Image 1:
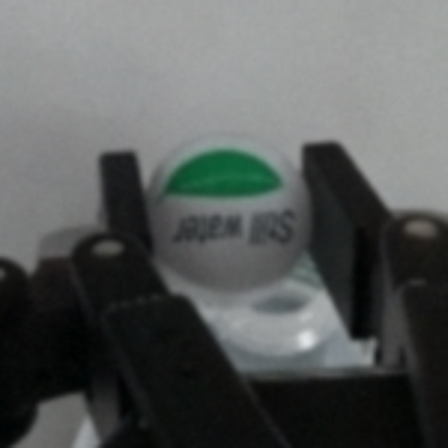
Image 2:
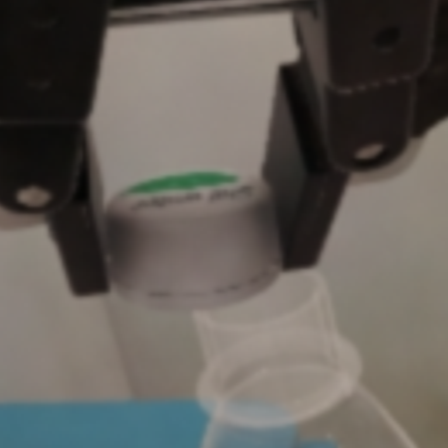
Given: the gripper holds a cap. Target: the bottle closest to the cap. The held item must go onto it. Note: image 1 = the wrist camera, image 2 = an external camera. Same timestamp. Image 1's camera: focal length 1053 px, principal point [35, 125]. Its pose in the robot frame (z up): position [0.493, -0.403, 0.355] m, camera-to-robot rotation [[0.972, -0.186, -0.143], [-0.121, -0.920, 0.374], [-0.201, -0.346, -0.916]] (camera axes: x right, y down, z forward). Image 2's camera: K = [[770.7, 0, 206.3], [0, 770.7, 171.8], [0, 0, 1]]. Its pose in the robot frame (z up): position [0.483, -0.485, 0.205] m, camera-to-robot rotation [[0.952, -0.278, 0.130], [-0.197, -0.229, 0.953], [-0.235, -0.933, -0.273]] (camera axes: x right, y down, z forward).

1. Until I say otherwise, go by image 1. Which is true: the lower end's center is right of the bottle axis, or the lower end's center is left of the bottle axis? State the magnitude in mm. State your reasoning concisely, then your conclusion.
Lower end at [219, 229], bottle at [274, 260]
Gap along the axis ≈ 4.9 mm
Pushed straight on, it lands at [220, 235]
Its miss has a component of 51.9 px left
Scale that way ≈ 5.03 px/mm
Offset = 51.9 / 5.03 = 10.3 mm
=> left, 10.3 mm
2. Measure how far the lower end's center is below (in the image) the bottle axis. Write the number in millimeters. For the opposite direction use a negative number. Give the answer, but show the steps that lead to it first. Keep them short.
Lower end at [219, 229], bottle at [274, 260]
Gap along the axis ≈ 4.9 mm
Pushed straight on, it lands at [220, 235]
Its miss has a component of 27.9 px up in the image
Scale that way ≈ 4.84 px/mm
Offset = 27.9 / 4.84 = 5.8 mm
=> -5.8
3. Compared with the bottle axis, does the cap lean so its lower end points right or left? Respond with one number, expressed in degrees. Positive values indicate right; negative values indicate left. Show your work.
Lower end at [219, 229]
10 mm back along its center line: [225, 216]
If it were straight, that would be at [217, 215]
The difference has a component of 7.9 px right
At about 5.3 px/mm, that's 7.9 / 5.3 = 1.5 mm
Its rear end leans asin(1.5 / 10) = 9° that way, so its lower end points left
=> -9
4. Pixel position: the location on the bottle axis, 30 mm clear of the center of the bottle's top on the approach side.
[275, 221]
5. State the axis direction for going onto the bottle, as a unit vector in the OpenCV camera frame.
[0.20, 0.35, 0.92]
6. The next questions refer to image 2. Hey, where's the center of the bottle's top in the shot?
[258, 294]
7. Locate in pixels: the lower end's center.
[196, 272]
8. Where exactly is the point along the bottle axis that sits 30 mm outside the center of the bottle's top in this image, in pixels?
[221, 142]
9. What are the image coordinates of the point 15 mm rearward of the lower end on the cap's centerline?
[189, 198]
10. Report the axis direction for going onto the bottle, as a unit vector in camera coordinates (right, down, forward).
[0.24, 0.93, 0.27]
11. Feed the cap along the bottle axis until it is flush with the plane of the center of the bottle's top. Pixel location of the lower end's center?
[202, 295]
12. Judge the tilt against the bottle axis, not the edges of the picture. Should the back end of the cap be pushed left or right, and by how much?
Left, 9°
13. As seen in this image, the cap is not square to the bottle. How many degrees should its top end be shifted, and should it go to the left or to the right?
9 degrees, to the left
